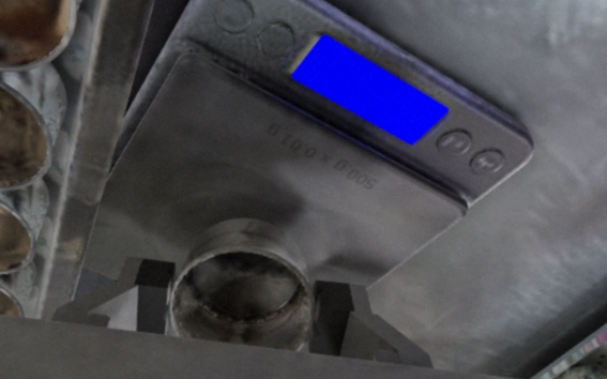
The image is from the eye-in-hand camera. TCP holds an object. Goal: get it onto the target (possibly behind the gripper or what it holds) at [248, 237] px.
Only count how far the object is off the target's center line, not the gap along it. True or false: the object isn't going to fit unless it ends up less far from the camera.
True

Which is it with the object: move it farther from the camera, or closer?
Move it closer to the camera, 1 mm.

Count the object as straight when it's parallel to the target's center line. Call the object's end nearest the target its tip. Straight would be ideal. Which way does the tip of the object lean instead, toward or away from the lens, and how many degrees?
Away from the lens, 21°
